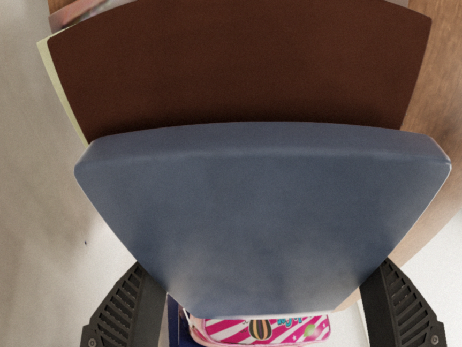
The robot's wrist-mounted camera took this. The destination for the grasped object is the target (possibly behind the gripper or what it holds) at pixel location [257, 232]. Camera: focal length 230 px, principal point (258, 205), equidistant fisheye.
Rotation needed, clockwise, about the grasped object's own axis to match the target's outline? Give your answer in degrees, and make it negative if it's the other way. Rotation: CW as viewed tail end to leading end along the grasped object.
-1
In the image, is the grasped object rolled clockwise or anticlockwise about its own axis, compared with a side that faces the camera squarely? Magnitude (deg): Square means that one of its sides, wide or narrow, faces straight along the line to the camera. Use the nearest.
2° clockwise
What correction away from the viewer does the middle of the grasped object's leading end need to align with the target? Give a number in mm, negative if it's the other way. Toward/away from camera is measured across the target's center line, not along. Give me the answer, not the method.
-11
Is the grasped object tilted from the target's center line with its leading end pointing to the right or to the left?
right
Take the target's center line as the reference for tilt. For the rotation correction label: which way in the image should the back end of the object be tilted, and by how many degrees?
Right, 6°
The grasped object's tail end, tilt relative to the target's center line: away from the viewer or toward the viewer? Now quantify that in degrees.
1° toward
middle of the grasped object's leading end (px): (263, 262)
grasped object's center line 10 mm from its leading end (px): (264, 281)
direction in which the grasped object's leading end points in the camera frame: [-0.02, -0.76, 0.65]
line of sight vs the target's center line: 58°
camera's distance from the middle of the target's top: 10.9 cm
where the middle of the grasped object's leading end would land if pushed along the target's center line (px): (260, 243)
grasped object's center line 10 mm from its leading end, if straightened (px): (266, 281)
